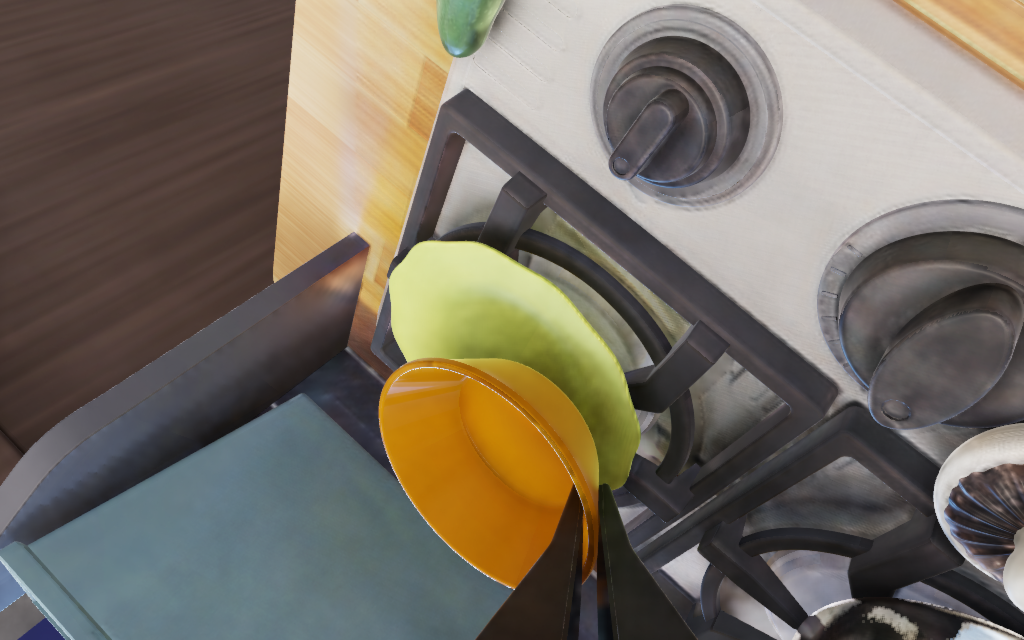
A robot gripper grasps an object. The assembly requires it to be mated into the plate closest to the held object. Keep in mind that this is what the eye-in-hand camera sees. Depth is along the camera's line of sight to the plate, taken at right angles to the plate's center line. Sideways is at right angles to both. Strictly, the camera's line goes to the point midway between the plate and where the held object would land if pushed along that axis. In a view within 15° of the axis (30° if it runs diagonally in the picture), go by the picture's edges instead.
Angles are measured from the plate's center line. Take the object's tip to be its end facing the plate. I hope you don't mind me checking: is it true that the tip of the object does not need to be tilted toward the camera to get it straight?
No
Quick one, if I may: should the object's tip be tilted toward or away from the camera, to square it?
Toward
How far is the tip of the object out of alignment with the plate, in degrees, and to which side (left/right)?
3 degrees, right
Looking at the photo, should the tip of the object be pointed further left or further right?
It should be pointed further left.
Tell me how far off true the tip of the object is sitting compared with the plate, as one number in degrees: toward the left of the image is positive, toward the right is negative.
-3°
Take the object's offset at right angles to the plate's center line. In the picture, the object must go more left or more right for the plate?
More left
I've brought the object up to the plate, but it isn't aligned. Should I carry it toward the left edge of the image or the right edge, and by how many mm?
The left edge, 18.2 mm
